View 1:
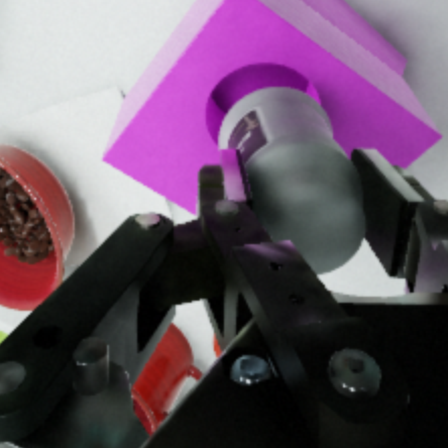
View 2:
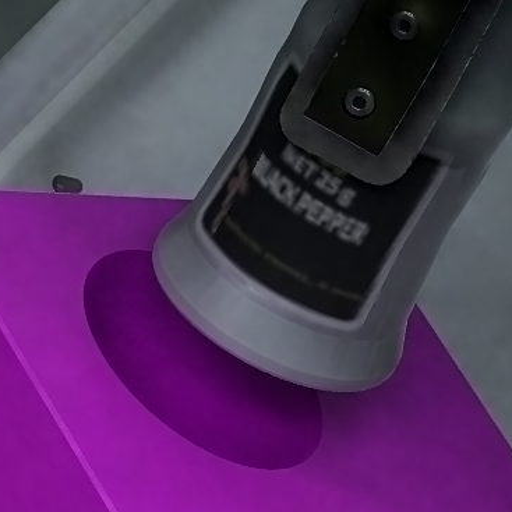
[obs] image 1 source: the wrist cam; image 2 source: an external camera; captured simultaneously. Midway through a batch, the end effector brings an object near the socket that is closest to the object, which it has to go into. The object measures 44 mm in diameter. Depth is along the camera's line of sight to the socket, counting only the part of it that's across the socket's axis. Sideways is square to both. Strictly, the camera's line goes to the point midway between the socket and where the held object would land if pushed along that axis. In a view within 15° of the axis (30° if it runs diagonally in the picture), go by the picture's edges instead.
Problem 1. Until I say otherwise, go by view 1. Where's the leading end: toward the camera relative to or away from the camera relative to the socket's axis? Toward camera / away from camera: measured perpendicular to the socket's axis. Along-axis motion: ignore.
away
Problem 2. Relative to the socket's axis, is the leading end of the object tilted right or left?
left
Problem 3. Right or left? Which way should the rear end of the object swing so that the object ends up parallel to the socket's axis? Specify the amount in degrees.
5.3° left
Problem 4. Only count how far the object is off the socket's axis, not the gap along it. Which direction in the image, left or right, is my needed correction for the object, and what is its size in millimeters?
Left, 3 mm
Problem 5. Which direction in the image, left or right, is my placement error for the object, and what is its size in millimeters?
Right, 3 mm
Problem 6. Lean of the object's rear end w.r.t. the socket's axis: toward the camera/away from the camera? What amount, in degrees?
9.6° toward
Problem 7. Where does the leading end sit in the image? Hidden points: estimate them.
(274, 139)
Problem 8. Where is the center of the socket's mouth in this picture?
(262, 115)
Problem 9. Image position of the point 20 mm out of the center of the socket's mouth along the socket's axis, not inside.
(265, 141)
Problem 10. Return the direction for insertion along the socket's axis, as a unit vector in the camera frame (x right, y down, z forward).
[0.08, -0.51, 0.86]
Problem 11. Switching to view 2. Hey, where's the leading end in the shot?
(272, 309)
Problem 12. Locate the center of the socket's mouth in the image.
(204, 358)
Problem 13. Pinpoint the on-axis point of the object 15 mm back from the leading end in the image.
(313, 236)
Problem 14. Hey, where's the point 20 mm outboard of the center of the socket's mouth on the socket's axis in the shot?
(274, 277)
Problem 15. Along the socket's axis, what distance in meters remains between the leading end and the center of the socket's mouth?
0.013 m
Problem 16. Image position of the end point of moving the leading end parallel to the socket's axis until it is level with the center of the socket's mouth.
(228, 360)
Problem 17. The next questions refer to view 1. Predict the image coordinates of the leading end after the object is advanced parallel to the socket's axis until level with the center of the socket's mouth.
(272, 123)
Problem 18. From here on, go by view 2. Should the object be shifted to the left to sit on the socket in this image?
Yes
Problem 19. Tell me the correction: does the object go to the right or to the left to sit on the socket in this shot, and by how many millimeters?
To the left, 3 millimeters
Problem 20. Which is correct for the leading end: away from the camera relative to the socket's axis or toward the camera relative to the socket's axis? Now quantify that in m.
0.004 m away
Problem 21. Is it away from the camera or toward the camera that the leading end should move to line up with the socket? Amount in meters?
0.004 m toward
